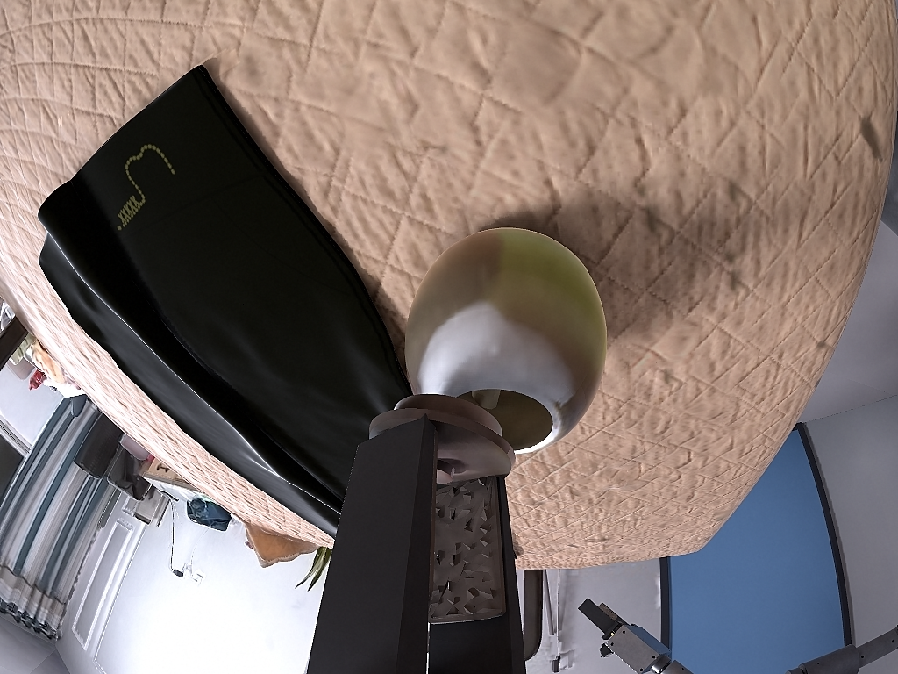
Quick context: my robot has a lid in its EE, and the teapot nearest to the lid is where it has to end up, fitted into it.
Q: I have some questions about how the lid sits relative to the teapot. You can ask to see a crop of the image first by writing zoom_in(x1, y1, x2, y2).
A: zoom_in(270, 240, 580, 550)
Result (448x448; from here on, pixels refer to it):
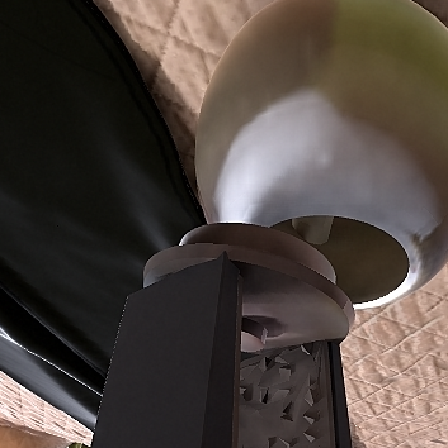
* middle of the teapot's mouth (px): (329, 265)
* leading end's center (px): (255, 269)
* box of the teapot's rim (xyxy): [250, 215, 408, 304]
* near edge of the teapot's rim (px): (341, 216)
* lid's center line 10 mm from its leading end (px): (245, 309)
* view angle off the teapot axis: 56°
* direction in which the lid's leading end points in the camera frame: [0.21, -0.71, 0.67]
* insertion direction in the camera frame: [0.17, -0.68, 0.71]
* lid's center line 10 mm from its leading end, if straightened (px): (247, 308)
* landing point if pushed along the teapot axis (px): (264, 228)
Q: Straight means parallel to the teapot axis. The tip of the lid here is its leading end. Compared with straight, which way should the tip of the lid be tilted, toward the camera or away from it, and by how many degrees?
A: Away from the camera, 3°
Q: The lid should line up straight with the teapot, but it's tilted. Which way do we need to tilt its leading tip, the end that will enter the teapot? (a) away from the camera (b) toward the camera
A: a
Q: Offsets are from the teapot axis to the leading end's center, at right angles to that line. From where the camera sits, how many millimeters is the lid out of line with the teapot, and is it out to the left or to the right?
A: 16.7 mm, to the left
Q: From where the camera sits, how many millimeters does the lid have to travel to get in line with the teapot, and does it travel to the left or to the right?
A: 16.7 mm, to the right
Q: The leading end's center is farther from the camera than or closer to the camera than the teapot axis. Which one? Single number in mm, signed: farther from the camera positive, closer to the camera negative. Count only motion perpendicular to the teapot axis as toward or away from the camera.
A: -11.2
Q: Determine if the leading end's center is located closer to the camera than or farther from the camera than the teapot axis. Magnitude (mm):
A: 11.2 mm closer
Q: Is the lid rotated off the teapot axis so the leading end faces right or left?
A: right
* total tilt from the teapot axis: 4°
